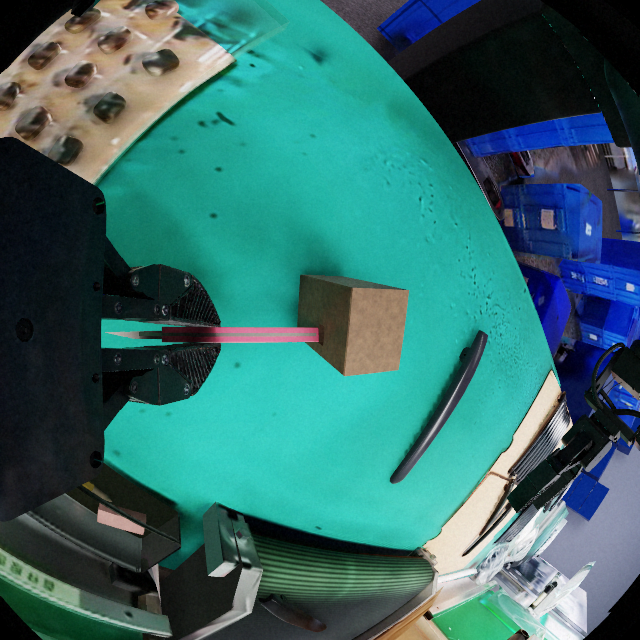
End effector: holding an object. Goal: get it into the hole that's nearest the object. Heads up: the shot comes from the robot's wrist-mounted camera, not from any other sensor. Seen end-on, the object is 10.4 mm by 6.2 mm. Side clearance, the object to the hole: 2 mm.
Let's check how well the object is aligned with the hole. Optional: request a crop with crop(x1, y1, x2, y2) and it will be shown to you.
crop(260, 290, 360, 390)
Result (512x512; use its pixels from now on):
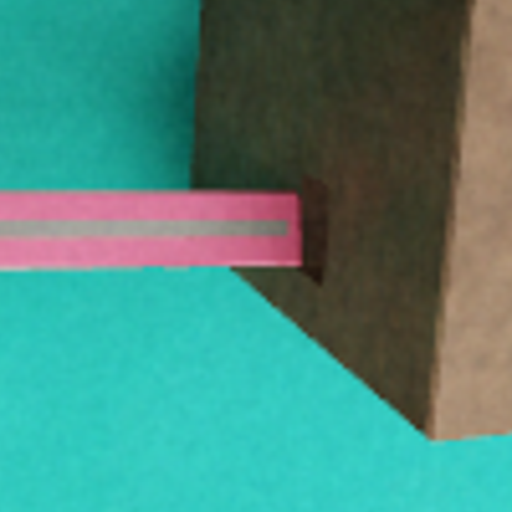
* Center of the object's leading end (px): (293, 228)
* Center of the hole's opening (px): (313, 229)
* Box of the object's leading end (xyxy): [285, 191, 302, 265]
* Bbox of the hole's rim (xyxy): [297, 171, 331, 289]
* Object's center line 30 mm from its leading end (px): (90, 230)
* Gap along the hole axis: 1 mm

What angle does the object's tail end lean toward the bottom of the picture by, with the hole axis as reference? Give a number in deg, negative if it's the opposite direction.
-1

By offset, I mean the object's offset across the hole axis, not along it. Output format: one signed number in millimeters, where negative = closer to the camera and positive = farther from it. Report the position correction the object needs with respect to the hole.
-5

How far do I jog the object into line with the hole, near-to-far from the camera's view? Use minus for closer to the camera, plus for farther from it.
-5 mm

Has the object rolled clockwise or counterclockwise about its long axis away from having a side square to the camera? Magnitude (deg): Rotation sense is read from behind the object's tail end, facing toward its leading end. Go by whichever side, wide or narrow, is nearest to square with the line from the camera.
Hard to tell from this view: probably between 3 degrees clockwise and 30 degrees counterclockwise. A closer look or another angle would help.

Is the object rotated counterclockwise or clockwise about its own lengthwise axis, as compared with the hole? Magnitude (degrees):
Can't tell exactly from this view: somewhere between 0 degrees and 33 degrees counterclockwise. A closer look or another angle would help.
